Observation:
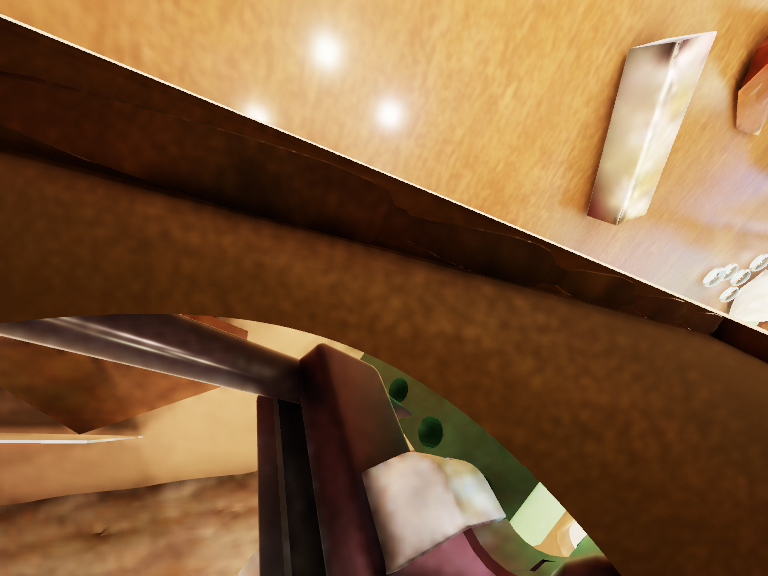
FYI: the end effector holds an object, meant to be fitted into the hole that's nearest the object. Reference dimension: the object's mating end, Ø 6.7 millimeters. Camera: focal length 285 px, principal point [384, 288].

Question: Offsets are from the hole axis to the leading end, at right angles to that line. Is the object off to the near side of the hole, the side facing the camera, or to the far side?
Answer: far
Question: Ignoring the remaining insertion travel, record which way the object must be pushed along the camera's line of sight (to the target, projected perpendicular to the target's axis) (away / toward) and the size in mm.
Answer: Toward, 2.7 mm
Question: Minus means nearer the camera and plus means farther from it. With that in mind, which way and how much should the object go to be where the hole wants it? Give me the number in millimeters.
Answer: -2.7 mm
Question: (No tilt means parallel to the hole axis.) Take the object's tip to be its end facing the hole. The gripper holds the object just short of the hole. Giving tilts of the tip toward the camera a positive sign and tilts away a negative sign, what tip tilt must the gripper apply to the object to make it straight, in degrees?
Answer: +7°
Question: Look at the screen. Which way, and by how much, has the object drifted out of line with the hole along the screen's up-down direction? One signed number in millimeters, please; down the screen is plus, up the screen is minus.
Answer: -3.3 mm
